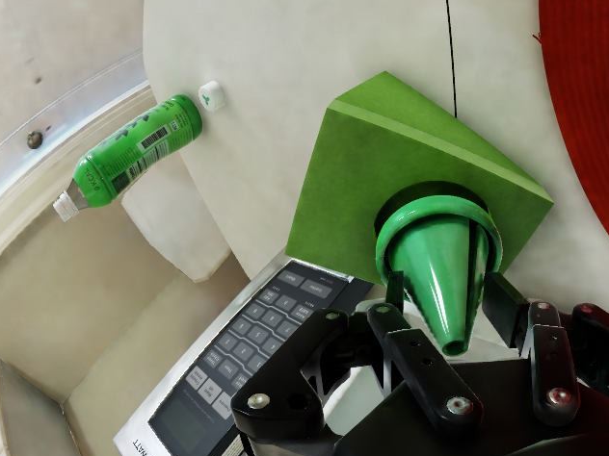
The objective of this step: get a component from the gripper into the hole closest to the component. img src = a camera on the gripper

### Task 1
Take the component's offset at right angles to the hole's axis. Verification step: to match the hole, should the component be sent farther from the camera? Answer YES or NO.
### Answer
NO
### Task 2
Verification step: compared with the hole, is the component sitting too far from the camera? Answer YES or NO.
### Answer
YES
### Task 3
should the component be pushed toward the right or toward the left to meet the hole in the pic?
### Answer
toward the left
